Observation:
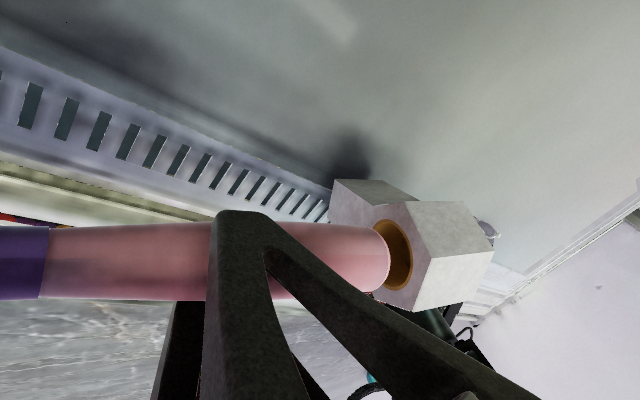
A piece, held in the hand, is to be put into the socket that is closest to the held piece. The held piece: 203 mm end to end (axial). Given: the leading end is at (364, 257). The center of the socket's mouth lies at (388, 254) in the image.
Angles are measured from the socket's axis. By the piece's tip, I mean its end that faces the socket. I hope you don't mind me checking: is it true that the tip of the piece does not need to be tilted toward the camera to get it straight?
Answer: No
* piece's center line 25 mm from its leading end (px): (326, 260)
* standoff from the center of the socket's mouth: 13.2 mm
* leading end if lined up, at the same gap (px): (364, 256)
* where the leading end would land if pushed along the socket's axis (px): (389, 254)
